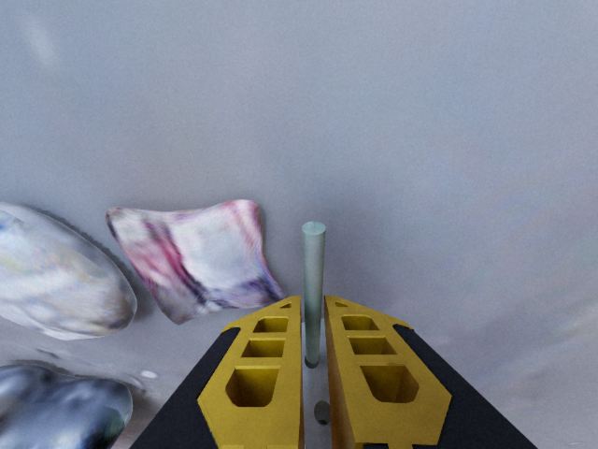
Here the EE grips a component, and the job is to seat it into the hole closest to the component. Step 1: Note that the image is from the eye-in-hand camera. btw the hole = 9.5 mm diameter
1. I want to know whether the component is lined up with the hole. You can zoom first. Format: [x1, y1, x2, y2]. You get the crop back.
[260, 310, 360, 410]
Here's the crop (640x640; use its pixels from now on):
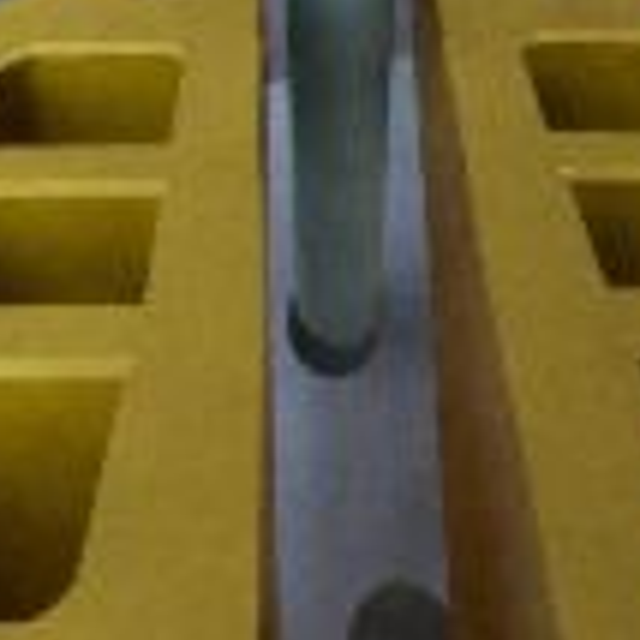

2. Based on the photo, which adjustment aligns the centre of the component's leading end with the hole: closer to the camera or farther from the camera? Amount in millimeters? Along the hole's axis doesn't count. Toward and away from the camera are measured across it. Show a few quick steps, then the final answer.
Leading end at (337, 297), hole at (333, 323)
Gap along the axis ≈ 8.9 mm
Pushed straight in, it lands at (339, 344)
Its miss has a component of 20.8 px closer to the camera
Scale that way ≈ 11.21 px/mm
Offset = 20.8 / 11.21 = 1.9 mm
Answer: Farther, 1.9 mm

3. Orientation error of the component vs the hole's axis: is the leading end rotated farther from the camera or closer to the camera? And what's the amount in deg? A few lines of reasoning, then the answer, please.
If it were straight, the component would be seen about 25° from end-on
It's seen about 21° from end-on
Its tail end leans 25 - 21 = 4° closer to the camera, so its leading end points farther from the camera
Answer: Farther, 4°

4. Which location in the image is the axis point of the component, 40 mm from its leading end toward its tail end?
(339, 70)

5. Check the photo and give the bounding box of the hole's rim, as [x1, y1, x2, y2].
[285, 271, 381, 378]
